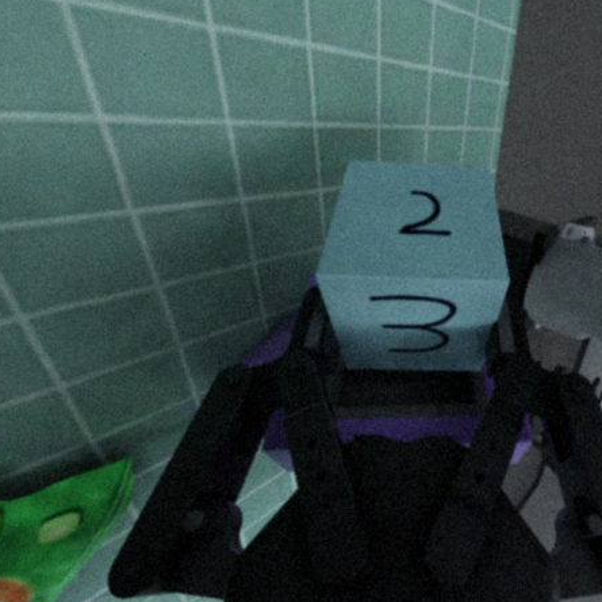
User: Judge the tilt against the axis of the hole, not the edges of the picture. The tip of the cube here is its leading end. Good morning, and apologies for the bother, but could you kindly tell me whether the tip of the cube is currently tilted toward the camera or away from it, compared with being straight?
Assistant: Away

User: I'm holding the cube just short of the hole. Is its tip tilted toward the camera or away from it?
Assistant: Away from the camera.

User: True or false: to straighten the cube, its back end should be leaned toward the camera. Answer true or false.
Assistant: false

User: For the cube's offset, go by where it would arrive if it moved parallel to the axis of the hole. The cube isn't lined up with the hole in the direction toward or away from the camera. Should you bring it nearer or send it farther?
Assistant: Nearer

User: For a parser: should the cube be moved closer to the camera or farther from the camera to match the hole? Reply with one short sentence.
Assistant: It should be moved closer to the camera.

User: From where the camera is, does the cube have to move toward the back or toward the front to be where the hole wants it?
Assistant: front

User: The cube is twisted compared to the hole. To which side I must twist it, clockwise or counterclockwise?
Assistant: Counterclockwise

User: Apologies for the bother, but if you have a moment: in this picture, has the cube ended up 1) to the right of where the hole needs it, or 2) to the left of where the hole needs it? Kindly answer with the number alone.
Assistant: 1

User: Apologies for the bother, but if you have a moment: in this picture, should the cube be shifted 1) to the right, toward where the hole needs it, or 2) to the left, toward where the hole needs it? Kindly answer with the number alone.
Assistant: 2
